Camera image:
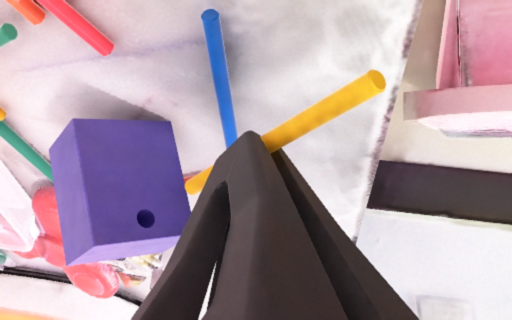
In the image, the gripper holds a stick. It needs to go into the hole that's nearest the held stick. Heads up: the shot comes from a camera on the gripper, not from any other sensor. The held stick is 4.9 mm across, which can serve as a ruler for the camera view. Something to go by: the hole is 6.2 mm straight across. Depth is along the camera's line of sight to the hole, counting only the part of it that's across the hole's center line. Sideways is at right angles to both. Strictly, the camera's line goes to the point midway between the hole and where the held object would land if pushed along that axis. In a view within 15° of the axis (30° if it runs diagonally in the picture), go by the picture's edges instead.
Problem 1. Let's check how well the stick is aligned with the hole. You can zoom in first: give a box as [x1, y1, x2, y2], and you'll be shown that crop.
[110, 140, 230, 260]
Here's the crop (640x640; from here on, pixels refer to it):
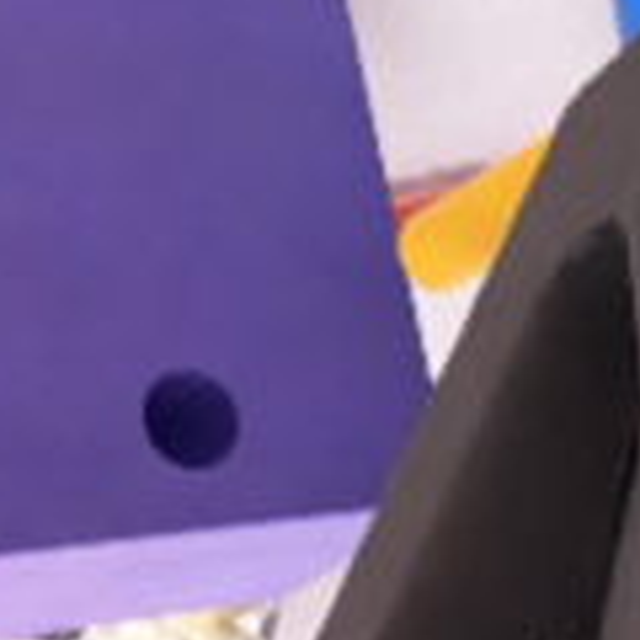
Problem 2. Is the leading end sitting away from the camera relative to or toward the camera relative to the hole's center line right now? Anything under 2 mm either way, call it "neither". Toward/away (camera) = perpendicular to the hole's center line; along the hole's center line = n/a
away
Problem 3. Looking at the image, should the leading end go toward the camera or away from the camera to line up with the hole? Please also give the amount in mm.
toward, 8 mm
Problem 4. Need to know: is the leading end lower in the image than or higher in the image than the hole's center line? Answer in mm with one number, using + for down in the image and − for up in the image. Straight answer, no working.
0
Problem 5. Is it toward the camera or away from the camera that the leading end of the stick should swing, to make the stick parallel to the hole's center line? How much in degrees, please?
toward, 3.2 degrees
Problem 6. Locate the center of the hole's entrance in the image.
[191, 419]
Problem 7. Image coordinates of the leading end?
[433, 253]
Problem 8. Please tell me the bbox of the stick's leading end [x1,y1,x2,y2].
[394, 212, 471, 295]
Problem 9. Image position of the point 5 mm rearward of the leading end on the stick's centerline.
[477, 228]
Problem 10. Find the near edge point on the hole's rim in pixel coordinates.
[152, 446]
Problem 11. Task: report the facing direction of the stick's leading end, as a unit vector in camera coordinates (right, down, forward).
[-0.57, 0.31, 0.76]
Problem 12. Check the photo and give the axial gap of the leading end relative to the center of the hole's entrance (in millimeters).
19 mm
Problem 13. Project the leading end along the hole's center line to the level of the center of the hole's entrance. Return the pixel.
[282, 356]
